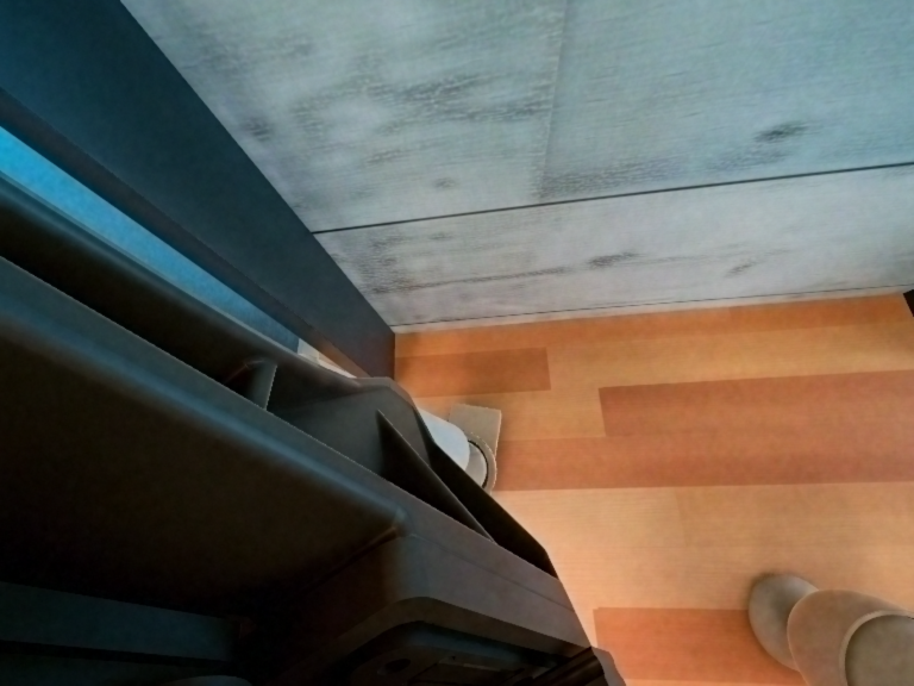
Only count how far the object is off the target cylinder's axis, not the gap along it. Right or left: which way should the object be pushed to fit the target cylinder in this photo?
It should be pushed to the right.

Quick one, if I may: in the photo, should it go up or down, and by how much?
Down, 6.9 mm
